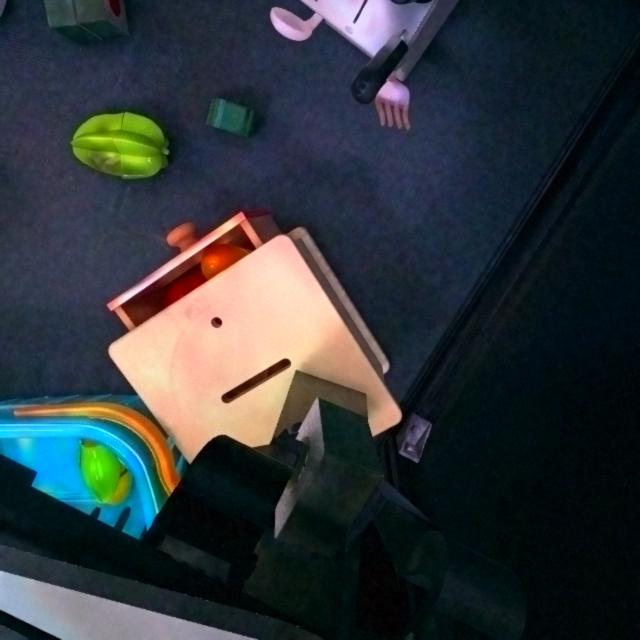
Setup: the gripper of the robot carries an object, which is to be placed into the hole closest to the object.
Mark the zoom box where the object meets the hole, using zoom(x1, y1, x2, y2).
zoom(190, 350, 430, 590)
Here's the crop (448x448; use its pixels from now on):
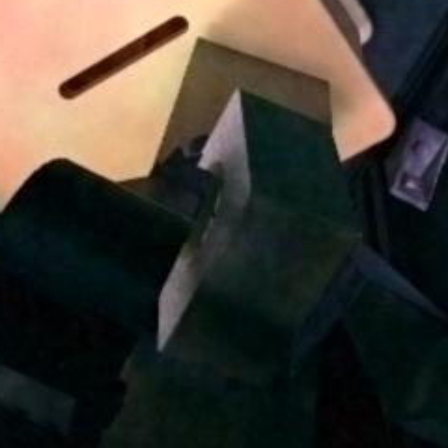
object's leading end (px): [208, 301]
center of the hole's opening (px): [200, 316]
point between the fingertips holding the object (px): [256, 216]
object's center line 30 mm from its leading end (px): [277, 183]
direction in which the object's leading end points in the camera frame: [-0.45, 0.85, 0.28]
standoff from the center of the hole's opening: 5.5 mm
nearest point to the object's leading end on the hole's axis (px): [208, 294]
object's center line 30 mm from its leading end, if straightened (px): [256, 172]
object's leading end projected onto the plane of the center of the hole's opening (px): [199, 324]
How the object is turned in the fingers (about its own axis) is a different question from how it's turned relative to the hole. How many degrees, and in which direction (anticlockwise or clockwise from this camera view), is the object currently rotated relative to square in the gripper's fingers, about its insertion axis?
10°, anticlockwise
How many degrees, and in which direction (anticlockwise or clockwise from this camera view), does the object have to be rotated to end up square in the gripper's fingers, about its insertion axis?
10°, clockwise
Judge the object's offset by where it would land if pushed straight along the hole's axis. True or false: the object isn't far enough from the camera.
True
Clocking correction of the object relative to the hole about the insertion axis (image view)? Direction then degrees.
CW 9 deg
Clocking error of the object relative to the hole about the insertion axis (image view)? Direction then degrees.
CCW 9 deg
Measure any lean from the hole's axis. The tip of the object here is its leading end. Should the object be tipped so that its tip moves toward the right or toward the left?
Its tip should move toward the right.
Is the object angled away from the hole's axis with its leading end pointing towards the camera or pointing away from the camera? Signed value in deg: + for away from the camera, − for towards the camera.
+1
